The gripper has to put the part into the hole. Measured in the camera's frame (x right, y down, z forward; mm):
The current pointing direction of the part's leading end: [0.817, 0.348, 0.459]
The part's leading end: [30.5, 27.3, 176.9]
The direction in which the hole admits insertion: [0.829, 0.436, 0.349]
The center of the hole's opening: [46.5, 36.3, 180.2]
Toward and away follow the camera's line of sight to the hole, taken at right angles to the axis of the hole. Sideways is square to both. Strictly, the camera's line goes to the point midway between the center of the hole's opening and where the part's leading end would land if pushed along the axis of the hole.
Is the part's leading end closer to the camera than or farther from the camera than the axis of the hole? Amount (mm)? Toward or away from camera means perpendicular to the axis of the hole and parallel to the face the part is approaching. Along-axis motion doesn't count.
3.3 mm farther
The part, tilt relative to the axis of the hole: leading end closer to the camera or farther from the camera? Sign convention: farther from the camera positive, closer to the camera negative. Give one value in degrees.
+6.7
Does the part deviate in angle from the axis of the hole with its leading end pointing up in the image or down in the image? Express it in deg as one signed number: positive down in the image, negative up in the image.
-4.6
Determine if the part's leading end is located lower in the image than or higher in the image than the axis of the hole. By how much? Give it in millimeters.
0.8 mm higher
